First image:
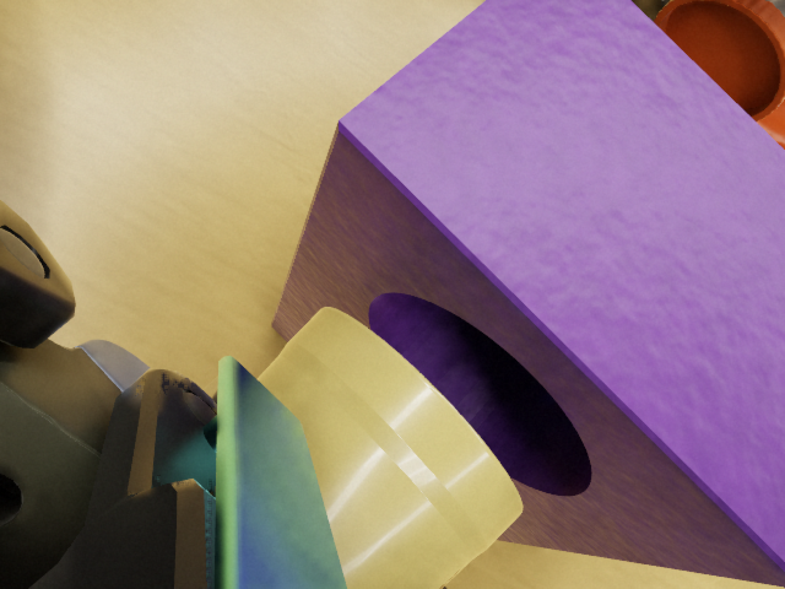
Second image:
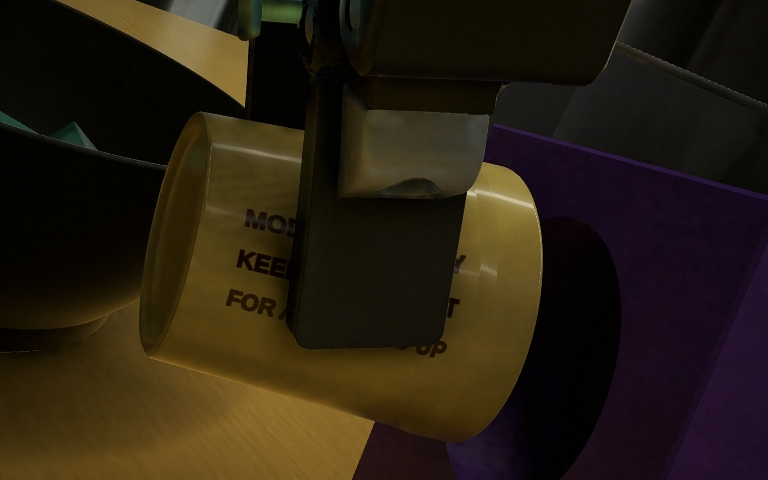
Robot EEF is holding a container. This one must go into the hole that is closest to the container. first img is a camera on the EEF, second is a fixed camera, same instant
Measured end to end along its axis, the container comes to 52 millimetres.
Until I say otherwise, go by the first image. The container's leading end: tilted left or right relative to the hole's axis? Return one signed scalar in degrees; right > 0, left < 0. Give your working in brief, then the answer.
Leading end at [416, 410]
10 mm back along its center line: [372, 454]
If it were straight, that would be at [375, 455]
The difference has a component of 3.2 px left
At about 6.4 px/mm, that's 3.2 / 6.4 = 0.5 mm
Its rear end leans asin(0.5 / 10) = 3° that way, so its leading end points right
Answer: 3
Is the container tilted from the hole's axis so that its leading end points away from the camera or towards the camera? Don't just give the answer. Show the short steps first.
If it were straight, the container would be seen about 74° from end-on
It's seen about 81° from end-on
Its rear end leans 81 - 74 = 7° away from the camera, so its leading end points towards the camera
Answer: Towards
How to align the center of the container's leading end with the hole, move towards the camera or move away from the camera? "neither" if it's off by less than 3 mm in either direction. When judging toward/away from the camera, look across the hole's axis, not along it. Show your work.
The first image: leading end at [416, 410], hole at [469, 398]
The second image: leading end at [470, 302], hole at [523, 358]
Let g be the gap along the axis, d the offset away from the first image's camera, and s the offset to the right in the first image
s ≈ -5.3 mm
In the first image it looks 7.2 mm out along the axis: 0.94 g + 0.33 d + 0.01 s = 7.2
In the second image it looks -6.3 mm across the axis (down is positive): 1.0 d + 0.01 s = -6.3
Solving: g = 9.9 mm, d = -6.2 mm
Answer: Away
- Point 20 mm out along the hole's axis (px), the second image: [422, 326]
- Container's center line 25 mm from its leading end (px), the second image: [334, 274]
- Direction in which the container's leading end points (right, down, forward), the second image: [0.91, 0.20, 0.37]
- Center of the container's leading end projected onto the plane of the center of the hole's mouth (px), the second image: [517, 318]
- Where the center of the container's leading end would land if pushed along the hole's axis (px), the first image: [455, 367]
